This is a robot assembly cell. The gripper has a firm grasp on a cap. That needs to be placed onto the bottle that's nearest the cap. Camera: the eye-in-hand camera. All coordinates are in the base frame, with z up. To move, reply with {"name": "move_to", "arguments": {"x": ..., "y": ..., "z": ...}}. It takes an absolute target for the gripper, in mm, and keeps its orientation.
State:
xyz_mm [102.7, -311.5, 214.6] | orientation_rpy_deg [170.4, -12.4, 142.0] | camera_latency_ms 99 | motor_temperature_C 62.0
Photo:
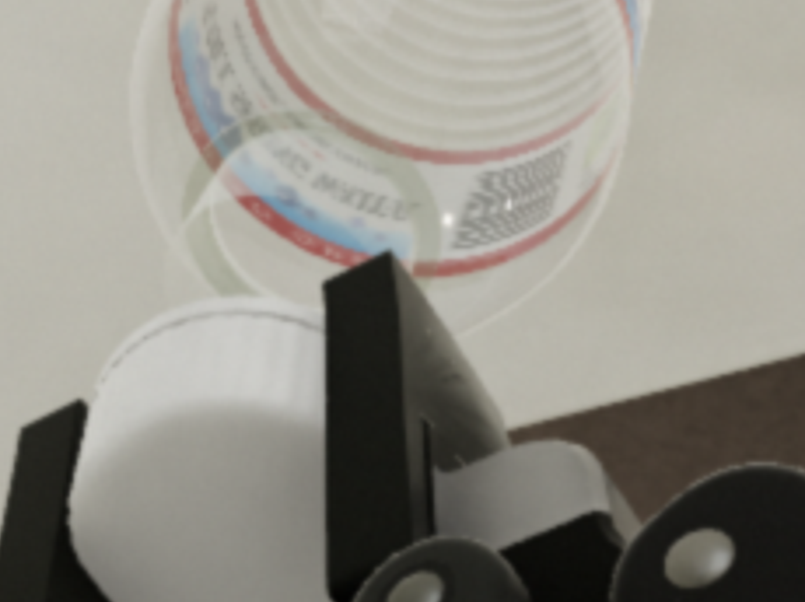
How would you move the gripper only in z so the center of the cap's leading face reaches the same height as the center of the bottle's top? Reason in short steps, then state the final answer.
Now at [102.7, -311.5, 214.6]
Move by [0.0, 0.0, -39.6]
x: 102.7 + 0.0 = 102.7
y: -311.5 + 0.0 = -311.5
z: 214.6 - 39.6 = 175.0
Final answer: {"name": "move_to", "arguments": {"x": 102.7, "y": -311.5, "z": 175.0}}
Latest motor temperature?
62.0 C
